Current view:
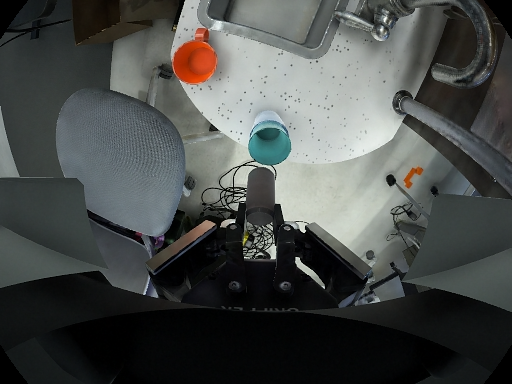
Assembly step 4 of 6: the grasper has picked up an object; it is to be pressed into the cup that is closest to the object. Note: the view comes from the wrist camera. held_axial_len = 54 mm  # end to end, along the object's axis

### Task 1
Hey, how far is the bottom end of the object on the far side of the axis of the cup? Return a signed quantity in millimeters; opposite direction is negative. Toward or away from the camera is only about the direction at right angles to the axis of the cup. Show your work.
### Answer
Leading end at [261, 174], cup at [269, 147]
Gap along the axis ≈ 27.1 mm
Pushed straight in, it lands at [261, 162]
Its miss has a component of 14.2 px farther from the camera
Scale that way ≈ 0.78 px/mm
Offset = 14.2 / 0.78 = 18.2 mm
Final answer: 18.2
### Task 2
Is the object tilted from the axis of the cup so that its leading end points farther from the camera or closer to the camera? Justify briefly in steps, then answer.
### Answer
If it were straight, the object would be seen about 33° from end-on
It's seen about 46° from end-on
Its back end leans 46 - 33 = 13° farther from the camera, so its leading end points closer to the camera
Final answer: closer
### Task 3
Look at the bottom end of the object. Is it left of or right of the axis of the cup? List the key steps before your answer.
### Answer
Leading end at [261, 174], cup at [269, 147]
Gap along the axis ≈ 27.1 mm
Pushed straight in, it lands at [261, 162]
Its miss has a component of 9.2 px left
Scale that way ≈ 0.89 px/mm
Offset = 9.2 / 0.89 = 10.3 mm
Final answer: left
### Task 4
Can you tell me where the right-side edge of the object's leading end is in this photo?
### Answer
[273, 174]
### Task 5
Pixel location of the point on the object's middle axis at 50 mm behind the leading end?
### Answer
[259, 215]
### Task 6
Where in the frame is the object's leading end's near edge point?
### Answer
[260, 166]
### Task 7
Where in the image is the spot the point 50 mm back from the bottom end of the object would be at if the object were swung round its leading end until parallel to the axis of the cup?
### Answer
[261, 207]
